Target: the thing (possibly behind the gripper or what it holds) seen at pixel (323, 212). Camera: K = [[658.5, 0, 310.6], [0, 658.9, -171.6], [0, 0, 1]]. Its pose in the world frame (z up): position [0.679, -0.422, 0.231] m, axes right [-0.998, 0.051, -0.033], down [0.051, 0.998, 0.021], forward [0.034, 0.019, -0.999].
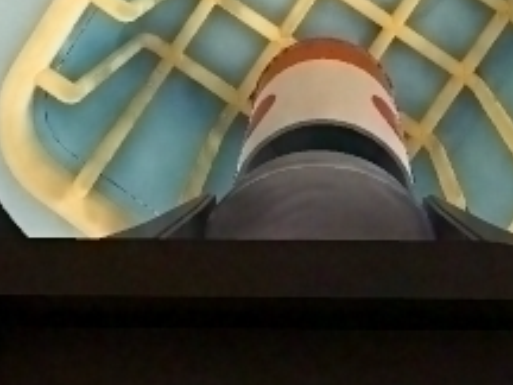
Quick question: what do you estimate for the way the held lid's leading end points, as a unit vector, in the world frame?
[0.02, -0.22, -0.98]

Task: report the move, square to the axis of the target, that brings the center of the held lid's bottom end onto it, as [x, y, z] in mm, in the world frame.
[-0.2, 8.8, 0.0]

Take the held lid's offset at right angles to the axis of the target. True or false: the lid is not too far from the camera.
True

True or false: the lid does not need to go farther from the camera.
False

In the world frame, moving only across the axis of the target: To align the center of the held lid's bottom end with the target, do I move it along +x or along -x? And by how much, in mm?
-x, 0.2 mm

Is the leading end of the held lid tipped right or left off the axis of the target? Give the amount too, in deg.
Left, 2°

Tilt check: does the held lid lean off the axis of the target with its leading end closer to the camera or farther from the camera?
Closer

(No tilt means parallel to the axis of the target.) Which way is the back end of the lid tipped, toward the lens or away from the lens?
Away from the lens
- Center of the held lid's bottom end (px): [318, 238]
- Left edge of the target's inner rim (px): [234, 207]
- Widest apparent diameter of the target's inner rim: 180 px
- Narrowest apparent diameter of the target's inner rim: 174 px
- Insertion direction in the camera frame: [0.03, -0.02, 1.00]
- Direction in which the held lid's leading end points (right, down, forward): [0.00, -0.24, 0.97]
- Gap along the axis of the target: 23.1 mm
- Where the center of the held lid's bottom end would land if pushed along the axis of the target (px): [320, 174]
